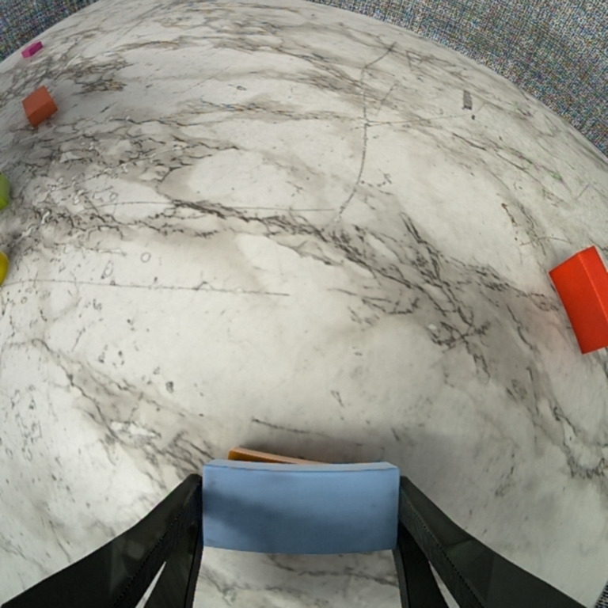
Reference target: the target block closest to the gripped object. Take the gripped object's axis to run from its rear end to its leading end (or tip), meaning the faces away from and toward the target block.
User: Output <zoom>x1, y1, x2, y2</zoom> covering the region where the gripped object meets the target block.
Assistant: <zoom>190, 300, 480, 590</zoom>
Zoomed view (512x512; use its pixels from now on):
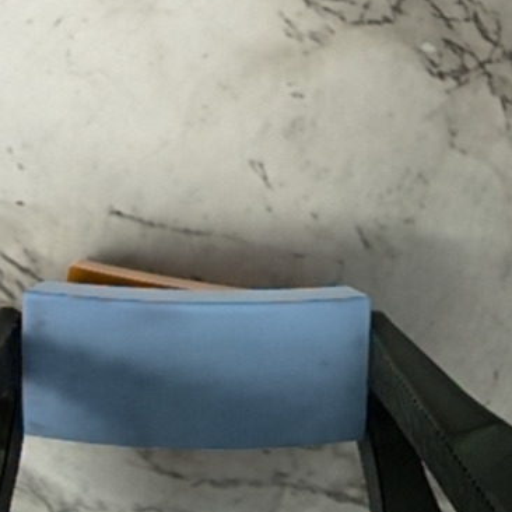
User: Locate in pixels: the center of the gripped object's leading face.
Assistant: (195, 357)
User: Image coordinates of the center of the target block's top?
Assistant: (194, 354)
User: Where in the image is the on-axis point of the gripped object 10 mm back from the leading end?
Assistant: (195, 372)
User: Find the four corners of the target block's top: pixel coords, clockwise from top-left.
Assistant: (68, 263), (339, 305), (314, 425), (45, 388)
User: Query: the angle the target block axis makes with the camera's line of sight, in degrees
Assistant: 17
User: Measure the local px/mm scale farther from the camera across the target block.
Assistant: 4.4
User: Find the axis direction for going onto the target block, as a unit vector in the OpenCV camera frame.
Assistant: [-0.08, 0.34, 0.94]
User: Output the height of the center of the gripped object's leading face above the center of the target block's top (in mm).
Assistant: 7.8
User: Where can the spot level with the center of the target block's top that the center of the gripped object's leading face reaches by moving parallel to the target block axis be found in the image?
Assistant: (192, 347)
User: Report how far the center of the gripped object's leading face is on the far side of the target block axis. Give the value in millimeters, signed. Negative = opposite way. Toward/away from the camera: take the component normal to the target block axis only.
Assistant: -1.7
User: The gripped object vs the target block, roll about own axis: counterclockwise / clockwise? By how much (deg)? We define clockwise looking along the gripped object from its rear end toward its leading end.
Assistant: 9 deg counterclockwise
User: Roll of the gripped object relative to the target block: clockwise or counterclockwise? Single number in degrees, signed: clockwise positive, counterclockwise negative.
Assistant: -9
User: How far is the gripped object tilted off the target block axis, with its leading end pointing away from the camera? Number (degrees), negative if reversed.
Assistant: 1
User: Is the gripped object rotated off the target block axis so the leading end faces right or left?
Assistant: right
